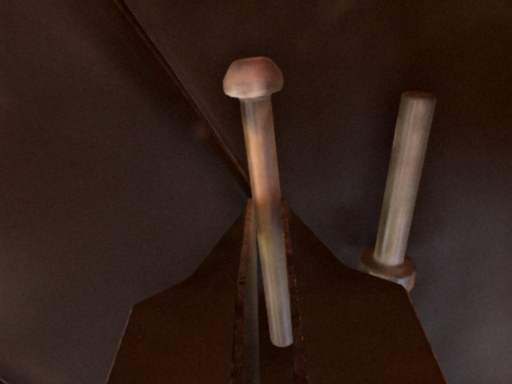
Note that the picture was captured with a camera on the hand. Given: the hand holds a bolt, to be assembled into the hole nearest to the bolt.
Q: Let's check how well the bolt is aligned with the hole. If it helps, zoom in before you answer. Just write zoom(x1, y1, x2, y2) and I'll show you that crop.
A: zoom(200, 154, 430, 384)
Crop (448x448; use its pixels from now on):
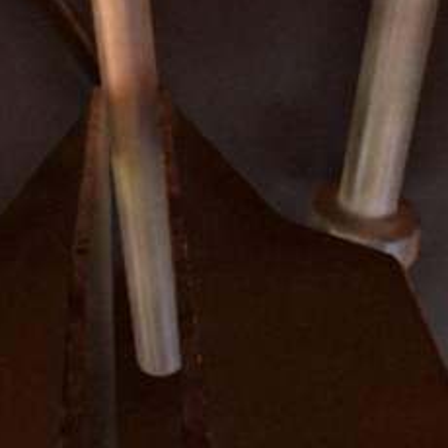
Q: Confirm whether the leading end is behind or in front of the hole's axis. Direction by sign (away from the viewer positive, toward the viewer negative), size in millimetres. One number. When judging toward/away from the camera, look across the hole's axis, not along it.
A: 1.2
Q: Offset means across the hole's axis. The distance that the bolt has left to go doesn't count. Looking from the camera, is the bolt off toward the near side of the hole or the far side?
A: Far side
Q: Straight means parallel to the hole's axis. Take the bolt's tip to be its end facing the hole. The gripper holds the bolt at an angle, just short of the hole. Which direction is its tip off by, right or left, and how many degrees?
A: Right, 9 degrees
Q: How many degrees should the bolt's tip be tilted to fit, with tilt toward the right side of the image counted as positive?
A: -9°
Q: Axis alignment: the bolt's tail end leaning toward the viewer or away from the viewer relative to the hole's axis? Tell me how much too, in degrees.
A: Away, 6°
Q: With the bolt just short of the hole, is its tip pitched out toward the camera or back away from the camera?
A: Out toward the camera
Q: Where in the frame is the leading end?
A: (162, 361)
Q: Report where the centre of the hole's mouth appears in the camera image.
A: (207, 427)
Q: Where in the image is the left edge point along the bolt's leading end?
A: (138, 361)
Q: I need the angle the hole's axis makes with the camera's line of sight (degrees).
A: 40°
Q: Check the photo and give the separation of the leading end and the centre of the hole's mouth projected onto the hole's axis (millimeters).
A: 7.5 mm
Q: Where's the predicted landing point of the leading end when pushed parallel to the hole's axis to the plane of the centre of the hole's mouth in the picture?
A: (158, 411)
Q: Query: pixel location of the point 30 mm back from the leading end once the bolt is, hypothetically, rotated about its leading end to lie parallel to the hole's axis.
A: (179, 111)
